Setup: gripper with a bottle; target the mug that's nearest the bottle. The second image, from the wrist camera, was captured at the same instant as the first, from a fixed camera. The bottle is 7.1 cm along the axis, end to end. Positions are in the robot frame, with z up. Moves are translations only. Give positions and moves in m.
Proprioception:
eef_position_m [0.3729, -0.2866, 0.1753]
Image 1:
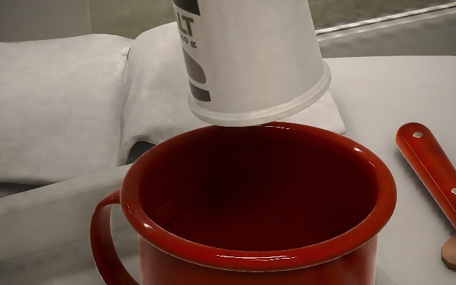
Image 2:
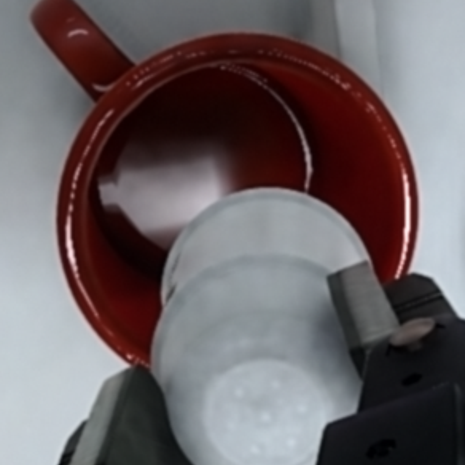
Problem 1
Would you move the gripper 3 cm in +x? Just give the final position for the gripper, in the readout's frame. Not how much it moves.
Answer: [0.4029, -0.2866, 0.1753]
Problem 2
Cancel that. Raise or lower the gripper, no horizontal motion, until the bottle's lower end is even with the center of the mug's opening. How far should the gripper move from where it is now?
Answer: [0.0000, 0.0000, -0.0368]
